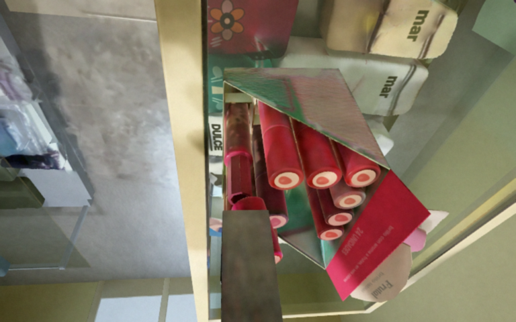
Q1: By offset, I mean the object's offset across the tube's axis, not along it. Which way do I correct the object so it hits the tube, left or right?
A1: left

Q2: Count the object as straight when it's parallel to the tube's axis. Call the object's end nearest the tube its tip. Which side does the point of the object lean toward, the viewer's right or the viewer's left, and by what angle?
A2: The viewer's left, 11°

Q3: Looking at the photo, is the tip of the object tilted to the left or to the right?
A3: To the left.

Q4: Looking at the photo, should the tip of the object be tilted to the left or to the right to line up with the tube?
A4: To the right.
